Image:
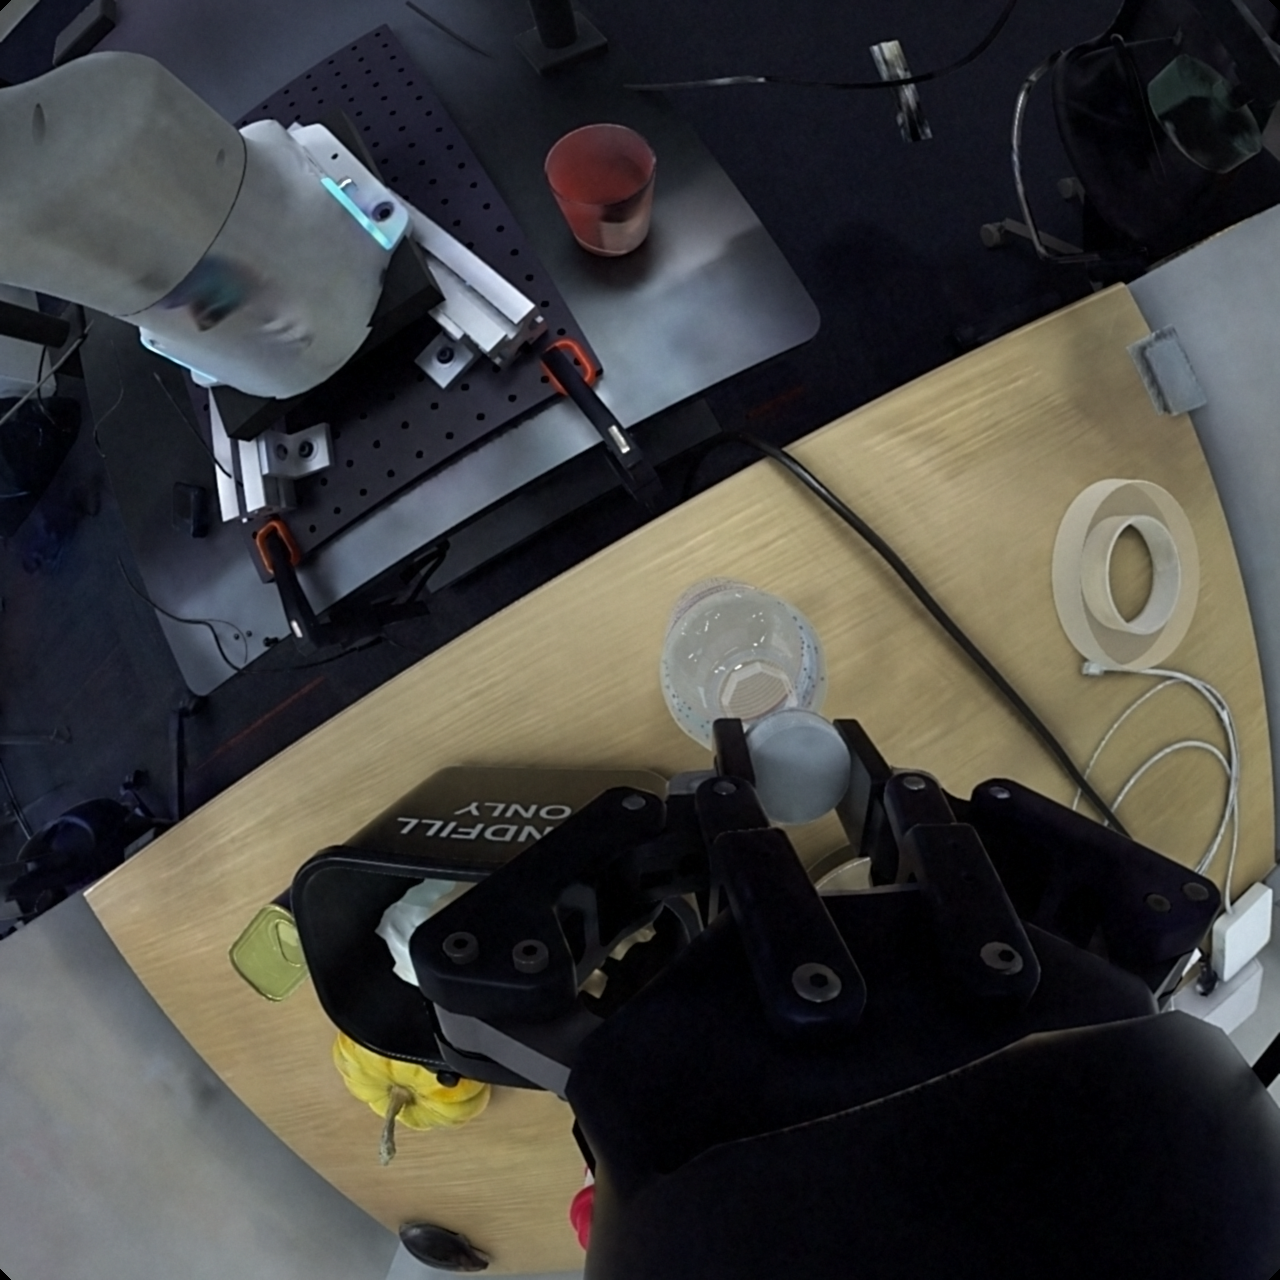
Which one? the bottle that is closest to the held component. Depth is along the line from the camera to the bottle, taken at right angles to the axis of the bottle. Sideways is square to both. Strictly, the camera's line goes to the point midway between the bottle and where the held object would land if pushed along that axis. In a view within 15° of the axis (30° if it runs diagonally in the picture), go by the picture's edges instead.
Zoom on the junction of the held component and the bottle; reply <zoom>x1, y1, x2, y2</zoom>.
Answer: <zoom>610, 630, 870, 890</zoom>
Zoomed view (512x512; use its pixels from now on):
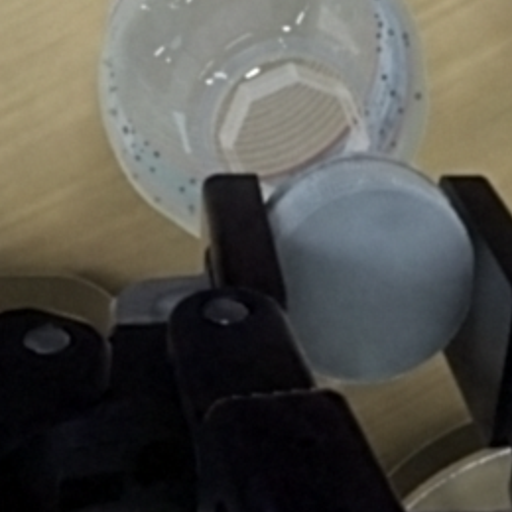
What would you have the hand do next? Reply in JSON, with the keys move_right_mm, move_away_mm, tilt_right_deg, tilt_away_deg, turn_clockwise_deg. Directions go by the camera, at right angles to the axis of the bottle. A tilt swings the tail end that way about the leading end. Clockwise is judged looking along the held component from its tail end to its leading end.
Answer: {"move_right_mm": 0.3, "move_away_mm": -7.6, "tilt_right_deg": 0, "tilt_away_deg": 0, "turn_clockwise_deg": 0}
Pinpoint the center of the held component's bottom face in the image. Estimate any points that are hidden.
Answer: (354, 255)
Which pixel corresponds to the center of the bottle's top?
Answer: (297, 145)
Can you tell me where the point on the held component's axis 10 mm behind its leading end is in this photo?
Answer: (368, 280)
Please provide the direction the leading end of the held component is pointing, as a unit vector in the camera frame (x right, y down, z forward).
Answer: [0.05, -0.13, 0.99]
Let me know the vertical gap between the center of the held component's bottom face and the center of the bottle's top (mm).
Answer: 33.3 mm
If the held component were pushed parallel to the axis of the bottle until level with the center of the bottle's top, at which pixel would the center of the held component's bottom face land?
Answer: (317, 186)
